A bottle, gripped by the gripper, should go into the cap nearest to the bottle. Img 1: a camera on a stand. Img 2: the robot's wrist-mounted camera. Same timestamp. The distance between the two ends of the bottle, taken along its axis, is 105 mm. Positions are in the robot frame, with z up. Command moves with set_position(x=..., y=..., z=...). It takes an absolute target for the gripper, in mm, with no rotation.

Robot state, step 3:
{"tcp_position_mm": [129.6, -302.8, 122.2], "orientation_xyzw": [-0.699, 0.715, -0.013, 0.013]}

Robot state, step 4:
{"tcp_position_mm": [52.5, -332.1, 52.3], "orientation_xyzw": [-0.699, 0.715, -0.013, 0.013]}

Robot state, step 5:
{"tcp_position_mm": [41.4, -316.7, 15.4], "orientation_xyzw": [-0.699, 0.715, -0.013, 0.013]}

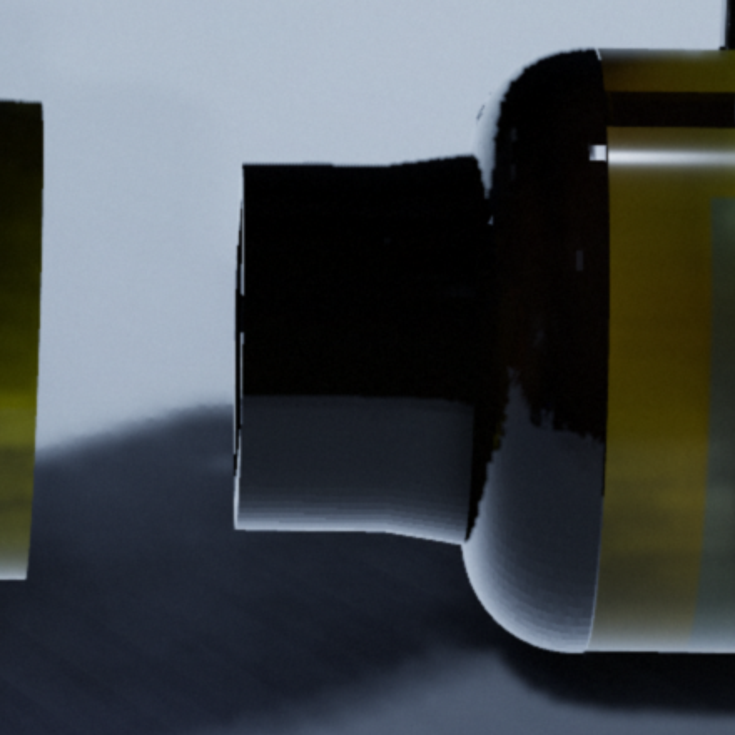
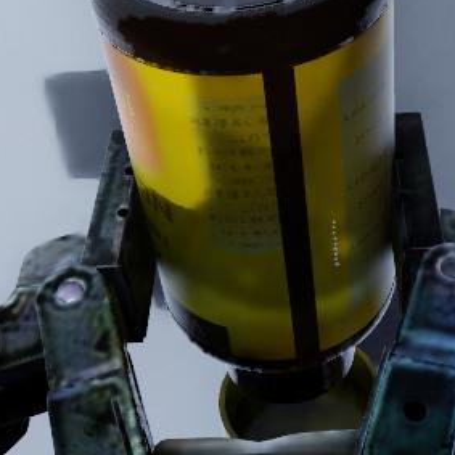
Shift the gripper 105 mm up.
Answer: set_position(x=41.4, y=-316.7, z=120.4)
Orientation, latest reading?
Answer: [-0.699, 0.715, -0.013, 0.013]
